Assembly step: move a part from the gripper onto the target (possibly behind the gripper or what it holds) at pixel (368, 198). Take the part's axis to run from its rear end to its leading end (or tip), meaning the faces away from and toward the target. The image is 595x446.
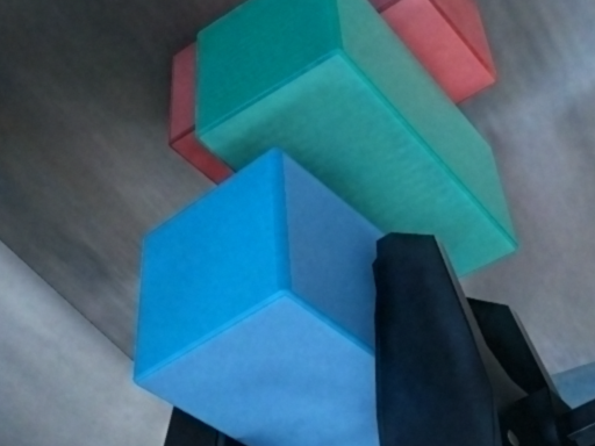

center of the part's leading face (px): (333, 284)
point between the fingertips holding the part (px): (340, 323)
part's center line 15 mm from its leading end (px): (340, 357)
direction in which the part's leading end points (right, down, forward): [-0.06, -0.71, 0.71]
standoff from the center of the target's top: 16.5 mm
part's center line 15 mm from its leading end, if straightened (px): (340, 358)
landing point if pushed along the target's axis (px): (326, 212)

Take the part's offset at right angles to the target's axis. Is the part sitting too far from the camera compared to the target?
Yes

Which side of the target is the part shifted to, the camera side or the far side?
The far side, 2.5 mm.

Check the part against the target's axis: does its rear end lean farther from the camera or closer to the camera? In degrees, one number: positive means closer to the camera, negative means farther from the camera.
1

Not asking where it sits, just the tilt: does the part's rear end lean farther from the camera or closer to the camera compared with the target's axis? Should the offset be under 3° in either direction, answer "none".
none

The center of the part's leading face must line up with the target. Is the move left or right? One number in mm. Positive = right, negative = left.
7.6

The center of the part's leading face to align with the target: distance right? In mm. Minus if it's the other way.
7.6

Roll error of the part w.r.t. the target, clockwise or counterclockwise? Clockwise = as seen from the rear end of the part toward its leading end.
counterclockwise
